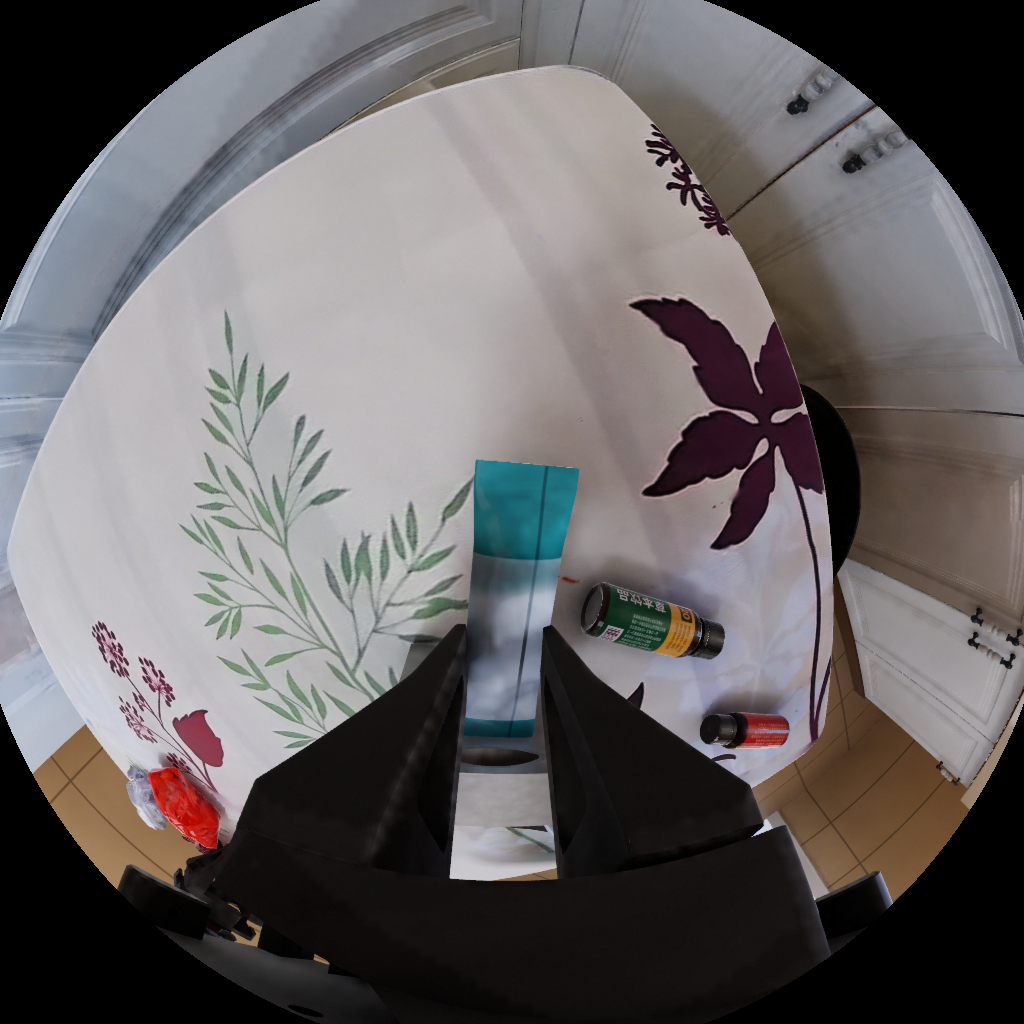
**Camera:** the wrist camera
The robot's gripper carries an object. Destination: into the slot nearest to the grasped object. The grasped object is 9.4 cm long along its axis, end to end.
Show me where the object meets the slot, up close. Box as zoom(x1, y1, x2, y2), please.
zoom(330, 510, 650, 830)
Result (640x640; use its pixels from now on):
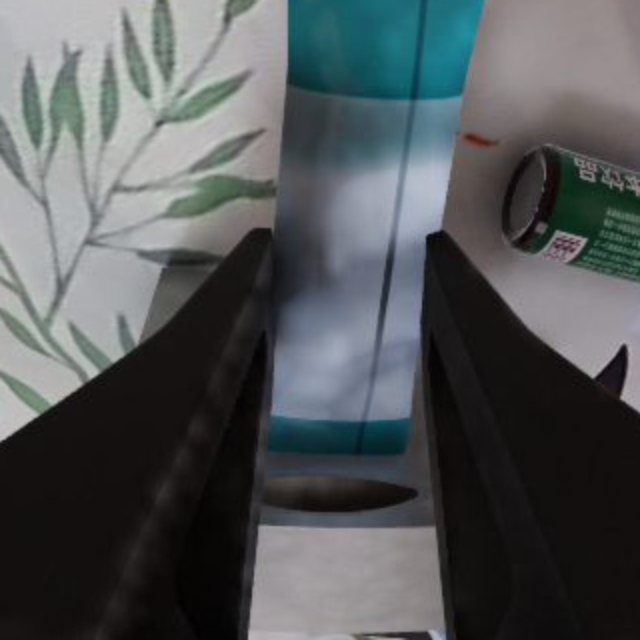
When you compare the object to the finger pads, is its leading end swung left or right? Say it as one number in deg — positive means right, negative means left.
-5
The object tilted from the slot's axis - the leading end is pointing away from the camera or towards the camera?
away
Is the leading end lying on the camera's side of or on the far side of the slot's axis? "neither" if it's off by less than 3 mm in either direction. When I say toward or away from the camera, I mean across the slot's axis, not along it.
far side
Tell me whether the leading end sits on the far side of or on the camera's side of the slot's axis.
far side
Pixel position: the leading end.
[331, 452]
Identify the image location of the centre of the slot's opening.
[326, 494]
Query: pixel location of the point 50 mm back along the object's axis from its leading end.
[360, 221]
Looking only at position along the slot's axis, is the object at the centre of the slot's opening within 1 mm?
yes
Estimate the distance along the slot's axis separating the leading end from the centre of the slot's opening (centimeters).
0.08 cm
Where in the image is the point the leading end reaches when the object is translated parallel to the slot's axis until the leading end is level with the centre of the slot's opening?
[331, 455]
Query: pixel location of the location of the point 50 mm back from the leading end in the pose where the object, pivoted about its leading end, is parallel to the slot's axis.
[353, 208]
